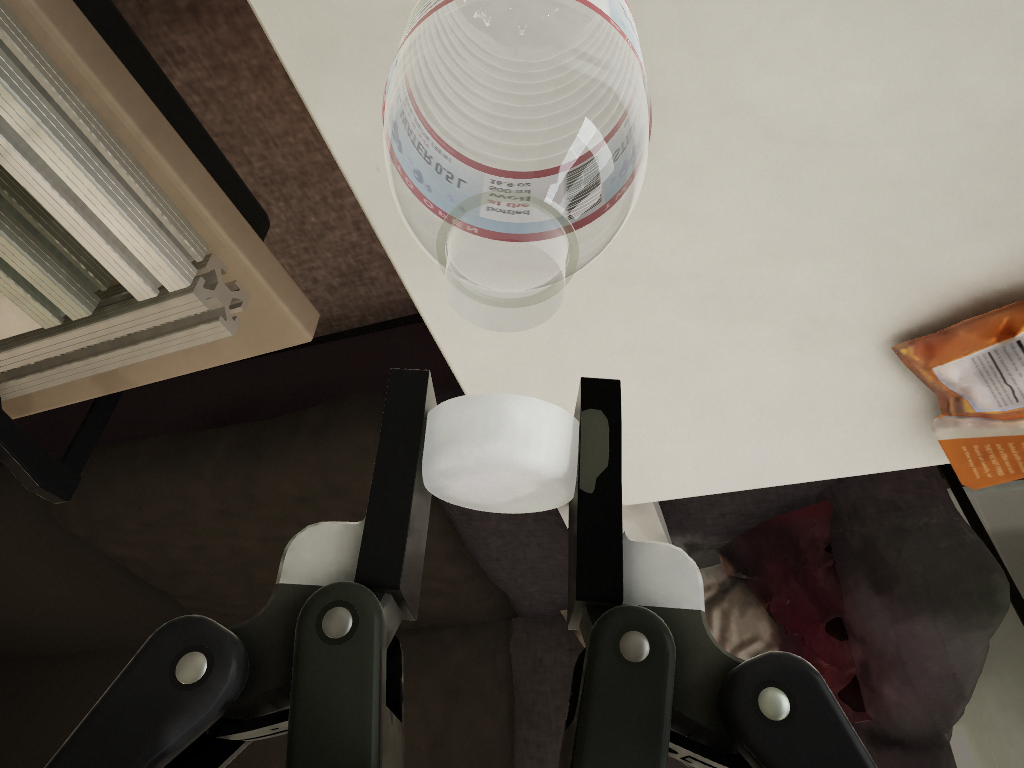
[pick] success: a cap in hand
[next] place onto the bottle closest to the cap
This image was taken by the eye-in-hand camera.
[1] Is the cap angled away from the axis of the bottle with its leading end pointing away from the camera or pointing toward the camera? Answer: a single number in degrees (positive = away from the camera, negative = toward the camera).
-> -14
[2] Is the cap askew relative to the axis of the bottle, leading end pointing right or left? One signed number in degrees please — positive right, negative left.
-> 1
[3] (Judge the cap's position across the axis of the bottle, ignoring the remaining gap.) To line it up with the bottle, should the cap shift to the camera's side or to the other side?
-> the camera's side
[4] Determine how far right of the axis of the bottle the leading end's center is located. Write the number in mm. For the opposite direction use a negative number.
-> 1.8
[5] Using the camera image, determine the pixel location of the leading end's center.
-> (504, 428)
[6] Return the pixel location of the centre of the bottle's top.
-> (504, 288)
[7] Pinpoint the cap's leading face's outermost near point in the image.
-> (507, 392)
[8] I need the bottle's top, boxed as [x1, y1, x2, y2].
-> [443, 238, 565, 332]
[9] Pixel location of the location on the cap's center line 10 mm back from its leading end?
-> (499, 481)
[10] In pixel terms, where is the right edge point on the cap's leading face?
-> (583, 435)
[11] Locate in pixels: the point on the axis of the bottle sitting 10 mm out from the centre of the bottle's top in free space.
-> (501, 326)
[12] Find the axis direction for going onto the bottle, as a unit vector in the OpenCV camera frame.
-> [0.05, -0.74, 0.67]
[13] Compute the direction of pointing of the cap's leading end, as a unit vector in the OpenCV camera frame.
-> [0.07, -0.88, 0.47]
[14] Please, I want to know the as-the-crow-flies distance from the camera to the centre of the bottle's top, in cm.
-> 13.0 cm
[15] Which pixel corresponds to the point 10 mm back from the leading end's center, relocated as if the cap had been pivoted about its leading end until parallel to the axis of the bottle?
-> (500, 475)
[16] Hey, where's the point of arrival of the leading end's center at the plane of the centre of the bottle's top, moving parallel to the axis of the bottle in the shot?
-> (509, 343)
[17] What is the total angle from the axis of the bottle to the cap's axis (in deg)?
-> 14 degrees
